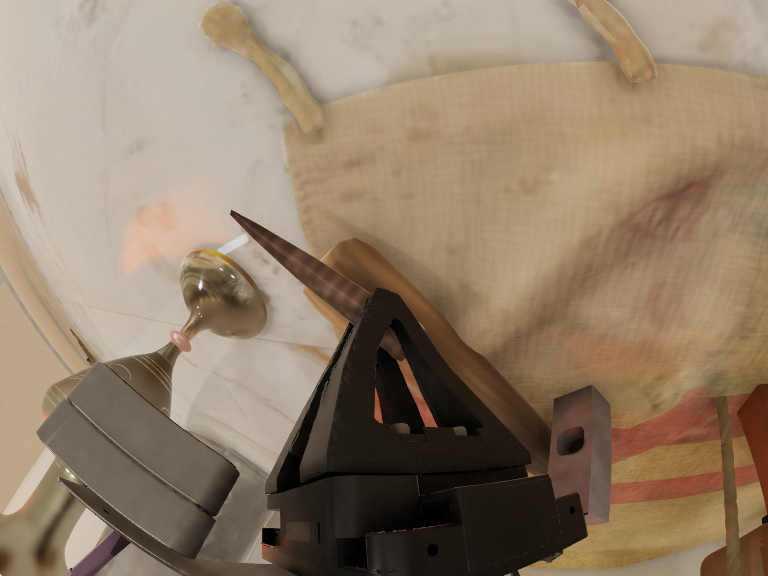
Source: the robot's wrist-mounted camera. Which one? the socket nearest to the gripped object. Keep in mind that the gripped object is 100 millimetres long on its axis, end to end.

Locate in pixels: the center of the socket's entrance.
(570, 441)
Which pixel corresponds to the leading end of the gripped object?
(412, 344)
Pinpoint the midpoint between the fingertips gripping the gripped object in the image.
(373, 311)
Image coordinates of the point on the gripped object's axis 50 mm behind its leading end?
(316, 276)
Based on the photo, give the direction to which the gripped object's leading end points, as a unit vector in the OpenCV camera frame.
[0.81, 0.58, 0.02]
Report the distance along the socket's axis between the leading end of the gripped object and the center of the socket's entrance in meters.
0.1188 m
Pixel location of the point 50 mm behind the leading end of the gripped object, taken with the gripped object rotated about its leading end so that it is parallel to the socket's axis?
(319, 270)
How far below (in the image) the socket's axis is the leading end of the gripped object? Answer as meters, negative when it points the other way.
0.0107
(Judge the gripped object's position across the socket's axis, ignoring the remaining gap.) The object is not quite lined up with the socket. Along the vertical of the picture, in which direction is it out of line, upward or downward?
Downward
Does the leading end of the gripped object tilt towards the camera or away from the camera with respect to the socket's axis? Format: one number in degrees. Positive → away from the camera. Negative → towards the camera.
-10
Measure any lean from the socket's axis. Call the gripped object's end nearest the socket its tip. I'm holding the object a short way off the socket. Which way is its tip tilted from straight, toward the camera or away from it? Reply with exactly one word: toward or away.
toward
